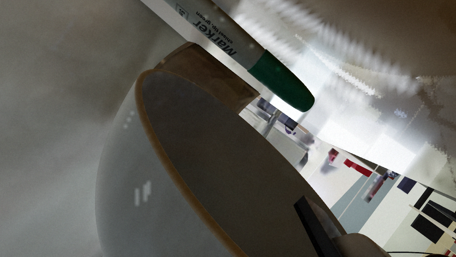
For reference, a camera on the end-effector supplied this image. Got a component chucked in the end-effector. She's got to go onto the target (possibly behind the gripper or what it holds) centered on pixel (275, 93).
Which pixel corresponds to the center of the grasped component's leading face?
(261, 155)
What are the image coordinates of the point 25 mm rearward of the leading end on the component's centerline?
(237, 181)
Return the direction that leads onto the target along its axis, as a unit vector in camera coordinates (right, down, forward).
[0.59, -0.81, -0.02]
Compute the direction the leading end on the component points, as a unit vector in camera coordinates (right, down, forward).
[0.68, -0.73, -0.04]
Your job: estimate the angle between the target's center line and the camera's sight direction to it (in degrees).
83.8
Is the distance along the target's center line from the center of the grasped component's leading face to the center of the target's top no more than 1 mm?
No
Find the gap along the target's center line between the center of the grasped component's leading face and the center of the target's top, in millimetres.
41.5
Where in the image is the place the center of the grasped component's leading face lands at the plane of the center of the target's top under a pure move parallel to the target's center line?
(296, 107)
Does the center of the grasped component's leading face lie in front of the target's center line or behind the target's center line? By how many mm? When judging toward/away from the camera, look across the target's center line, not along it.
Can't tell exactly from this view: probably between 10.0 mm in front and 13.0 mm behind. I'd look again from closer, or from another side.
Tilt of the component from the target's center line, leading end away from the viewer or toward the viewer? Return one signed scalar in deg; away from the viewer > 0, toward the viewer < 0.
-1.0
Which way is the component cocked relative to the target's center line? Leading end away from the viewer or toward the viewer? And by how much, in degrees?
1.0° toward
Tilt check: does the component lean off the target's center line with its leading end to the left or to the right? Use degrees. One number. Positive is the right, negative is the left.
7.4
